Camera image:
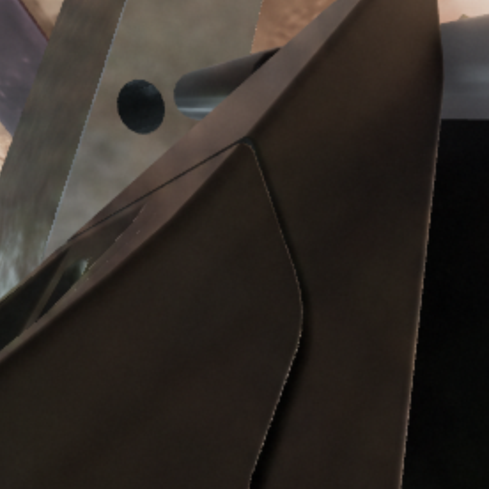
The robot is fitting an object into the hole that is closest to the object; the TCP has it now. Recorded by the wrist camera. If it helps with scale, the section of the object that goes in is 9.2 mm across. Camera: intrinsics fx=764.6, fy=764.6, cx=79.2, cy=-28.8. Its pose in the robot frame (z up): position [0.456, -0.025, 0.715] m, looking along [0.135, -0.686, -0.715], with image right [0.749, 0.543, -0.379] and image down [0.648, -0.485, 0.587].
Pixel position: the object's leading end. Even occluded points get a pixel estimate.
[194, 95]
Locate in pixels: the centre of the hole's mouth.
[141, 106]
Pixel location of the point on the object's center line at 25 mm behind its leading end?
[241, 91]
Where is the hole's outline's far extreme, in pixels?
[163, 99]
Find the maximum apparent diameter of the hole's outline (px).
56
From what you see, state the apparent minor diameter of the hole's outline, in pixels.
46
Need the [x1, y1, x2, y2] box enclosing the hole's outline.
[117, 79, 164, 134]
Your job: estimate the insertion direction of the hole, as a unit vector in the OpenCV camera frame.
[-0.43, 0.32, 0.85]
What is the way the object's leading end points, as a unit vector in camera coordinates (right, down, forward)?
[-0.12, 0.18, 0.98]
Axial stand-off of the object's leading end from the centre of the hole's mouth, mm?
13.1 mm
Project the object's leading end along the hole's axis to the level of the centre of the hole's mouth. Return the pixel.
[156, 107]
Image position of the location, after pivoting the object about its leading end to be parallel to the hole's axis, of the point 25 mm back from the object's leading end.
[288, 65]
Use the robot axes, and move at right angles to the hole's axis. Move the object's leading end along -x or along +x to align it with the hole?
-x
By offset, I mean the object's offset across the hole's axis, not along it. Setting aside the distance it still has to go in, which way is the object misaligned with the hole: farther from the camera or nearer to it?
Farther
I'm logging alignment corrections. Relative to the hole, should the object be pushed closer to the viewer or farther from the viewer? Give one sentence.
It should be pushed closer to the viewer.
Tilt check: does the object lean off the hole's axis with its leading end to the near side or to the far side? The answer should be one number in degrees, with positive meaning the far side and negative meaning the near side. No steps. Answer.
20.4
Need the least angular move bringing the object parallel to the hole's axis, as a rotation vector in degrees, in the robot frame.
[-18, 2, -9]
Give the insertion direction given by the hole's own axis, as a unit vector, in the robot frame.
[0.00, -0.97, -0.26]
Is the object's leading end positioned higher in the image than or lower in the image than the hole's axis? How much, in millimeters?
1.1 mm lower
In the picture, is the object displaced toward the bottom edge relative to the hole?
Yes
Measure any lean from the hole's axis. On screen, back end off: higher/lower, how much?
Lower, 3.1°
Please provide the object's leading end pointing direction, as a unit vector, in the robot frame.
[0.16, -0.82, -0.55]
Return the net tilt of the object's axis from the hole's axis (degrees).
20.6
